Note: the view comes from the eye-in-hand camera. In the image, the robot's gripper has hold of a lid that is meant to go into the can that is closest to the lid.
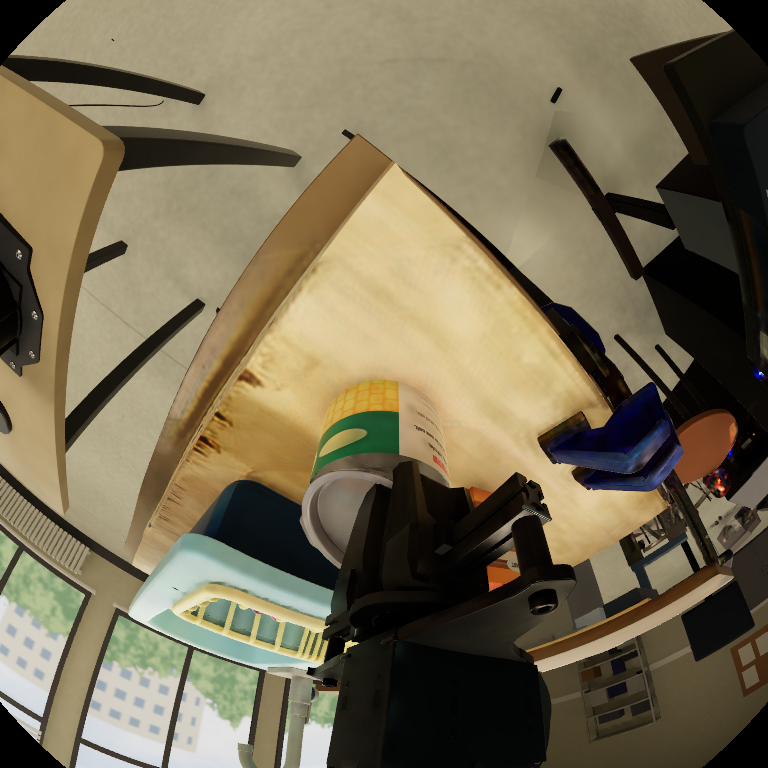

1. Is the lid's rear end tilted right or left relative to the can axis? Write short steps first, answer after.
Leading end at [377, 524]
10 mm back along its center line: [368, 538]
If it were straight, that would be at [376, 543]
The difference has a component of 8.1 px left
At about 2.44 px/mm, that's 8.1 / 2.44 = 3.3 mm
Its rear end leans asin(3.3 / 10) = 19° that way, so its leading end points right
Final answer: Left
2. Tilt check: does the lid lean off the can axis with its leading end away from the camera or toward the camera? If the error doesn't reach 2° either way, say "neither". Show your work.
Leading end at [377, 524]
10 mm back along its center line: [368, 538]
If it were straight, that would be at [376, 543]
The difference has a component of 2.8 px toward the camera
At about 1.17 px/mm, that's 2.8 / 1.17 = 2.4 mm
Its rear end leans asin(2.4 / 10) = 14° that way, so its leading end points away from the camera
Final answer: Away
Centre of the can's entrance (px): [379, 499]
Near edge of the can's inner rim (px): [382, 451]
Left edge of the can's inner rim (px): [311, 495]
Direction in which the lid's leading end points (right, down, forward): [0.35, -0.30, 0.89]
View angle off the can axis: 53°
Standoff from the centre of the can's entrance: 12.9 mm
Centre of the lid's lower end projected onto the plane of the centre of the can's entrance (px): [378, 500]
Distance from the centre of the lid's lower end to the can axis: 1.1 mm
